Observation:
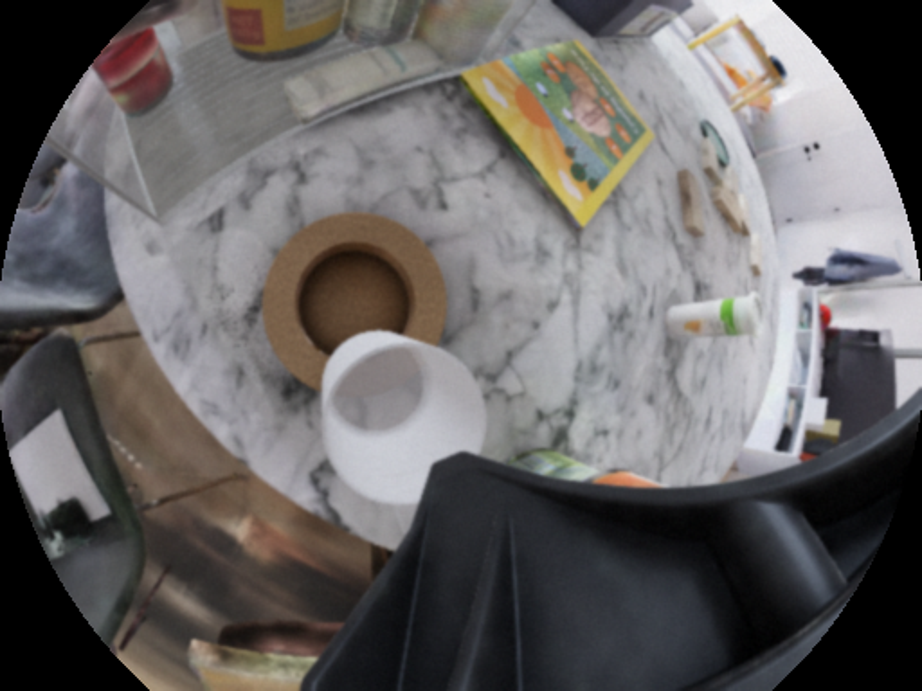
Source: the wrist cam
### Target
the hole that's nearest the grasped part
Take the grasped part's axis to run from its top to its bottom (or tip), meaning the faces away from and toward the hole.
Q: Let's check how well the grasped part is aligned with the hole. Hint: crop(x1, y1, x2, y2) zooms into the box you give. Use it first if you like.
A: crop(150, 140, 540, 530)
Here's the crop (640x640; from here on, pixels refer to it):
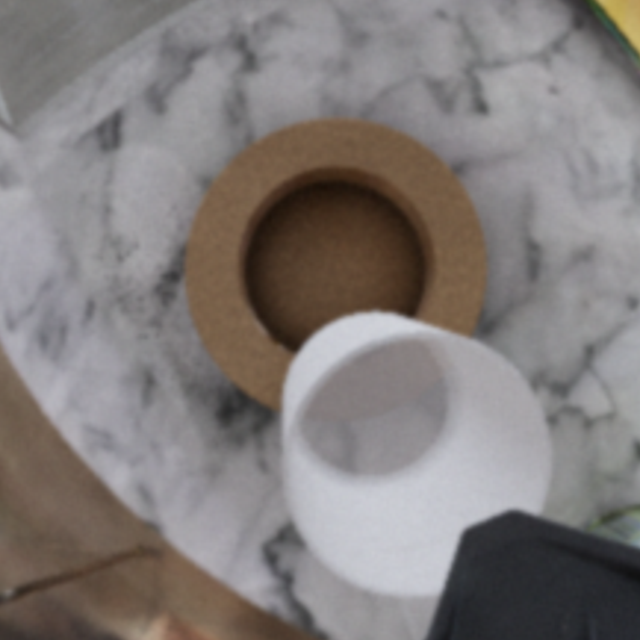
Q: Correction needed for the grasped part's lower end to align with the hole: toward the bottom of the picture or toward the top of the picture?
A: up
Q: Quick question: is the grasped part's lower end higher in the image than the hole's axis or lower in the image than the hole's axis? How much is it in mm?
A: lower, 34 mm
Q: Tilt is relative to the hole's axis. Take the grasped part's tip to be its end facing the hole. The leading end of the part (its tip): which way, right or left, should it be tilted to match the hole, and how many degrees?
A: Right, 4°
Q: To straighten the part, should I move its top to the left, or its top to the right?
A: Top to the left
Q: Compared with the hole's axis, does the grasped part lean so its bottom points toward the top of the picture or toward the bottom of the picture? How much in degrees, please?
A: up, 8 deg
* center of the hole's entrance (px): [337, 263]
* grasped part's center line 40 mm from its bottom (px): [412, 459]
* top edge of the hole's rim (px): [342, 165]
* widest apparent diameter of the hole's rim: 199 px
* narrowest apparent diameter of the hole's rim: 196 px
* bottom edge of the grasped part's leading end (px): [374, 485]
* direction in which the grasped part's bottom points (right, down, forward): [-0.41, -0.13, 0.90]
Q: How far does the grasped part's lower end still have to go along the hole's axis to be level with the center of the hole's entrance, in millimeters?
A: Can't tell exactly when looking along the axis: about 0 to 12 mm. A look from the side would settle it.
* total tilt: 8 deg
